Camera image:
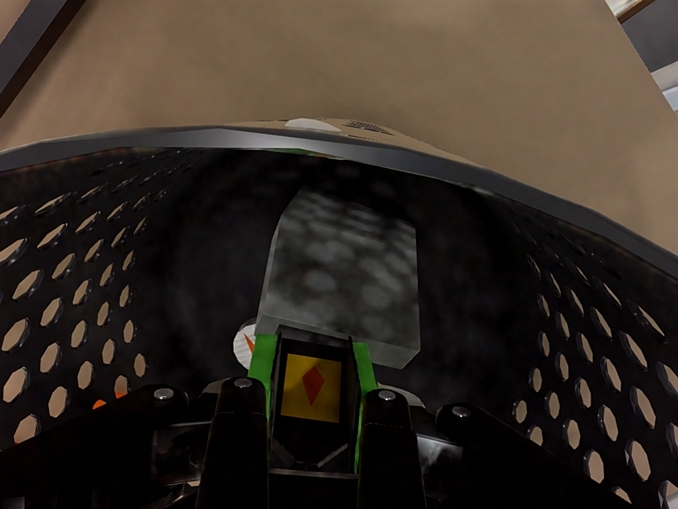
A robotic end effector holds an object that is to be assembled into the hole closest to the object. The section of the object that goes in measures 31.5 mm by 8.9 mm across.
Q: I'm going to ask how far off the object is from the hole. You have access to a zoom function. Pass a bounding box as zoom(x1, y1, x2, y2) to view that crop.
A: zoom(220, 219, 510, 509)
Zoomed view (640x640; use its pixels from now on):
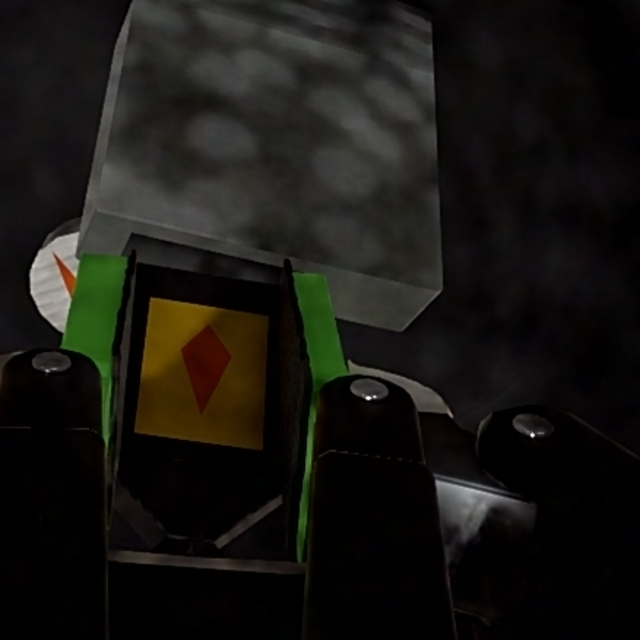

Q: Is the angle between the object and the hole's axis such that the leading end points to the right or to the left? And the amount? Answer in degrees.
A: left, 1°

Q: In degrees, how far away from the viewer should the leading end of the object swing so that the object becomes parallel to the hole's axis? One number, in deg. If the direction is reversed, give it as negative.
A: -1

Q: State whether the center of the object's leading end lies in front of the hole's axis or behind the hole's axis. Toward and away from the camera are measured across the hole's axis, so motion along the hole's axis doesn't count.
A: in front

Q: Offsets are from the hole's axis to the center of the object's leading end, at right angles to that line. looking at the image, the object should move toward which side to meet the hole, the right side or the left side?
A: the right side

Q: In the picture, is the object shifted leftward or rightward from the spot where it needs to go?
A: It's shifted leftward.

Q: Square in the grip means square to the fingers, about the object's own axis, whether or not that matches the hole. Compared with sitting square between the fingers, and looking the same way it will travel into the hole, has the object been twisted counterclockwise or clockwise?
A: clockwise

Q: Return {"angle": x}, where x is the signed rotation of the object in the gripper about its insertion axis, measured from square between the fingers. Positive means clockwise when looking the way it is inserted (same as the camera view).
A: {"angle": 8}

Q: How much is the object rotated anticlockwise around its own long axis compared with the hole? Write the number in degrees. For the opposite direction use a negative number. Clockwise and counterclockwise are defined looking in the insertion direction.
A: 5

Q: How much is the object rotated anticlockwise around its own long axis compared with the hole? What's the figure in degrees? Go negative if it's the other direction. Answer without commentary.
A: 5

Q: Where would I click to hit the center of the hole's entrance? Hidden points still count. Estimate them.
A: [214, 266]

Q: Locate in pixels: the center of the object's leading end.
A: [207, 285]

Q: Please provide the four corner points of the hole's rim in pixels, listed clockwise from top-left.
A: [131, 232], [309, 273], [291, 298], [118, 259]

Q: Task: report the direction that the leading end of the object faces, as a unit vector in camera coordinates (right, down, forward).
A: [0.04, -0.76, 0.65]

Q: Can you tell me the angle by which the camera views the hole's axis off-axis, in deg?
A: 60°

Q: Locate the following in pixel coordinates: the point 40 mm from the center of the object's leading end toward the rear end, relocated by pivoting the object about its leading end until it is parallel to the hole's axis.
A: [181, 536]

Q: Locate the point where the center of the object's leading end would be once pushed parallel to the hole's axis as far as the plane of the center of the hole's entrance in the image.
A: [213, 234]

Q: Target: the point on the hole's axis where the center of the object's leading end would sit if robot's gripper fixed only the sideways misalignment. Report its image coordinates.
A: [209, 315]
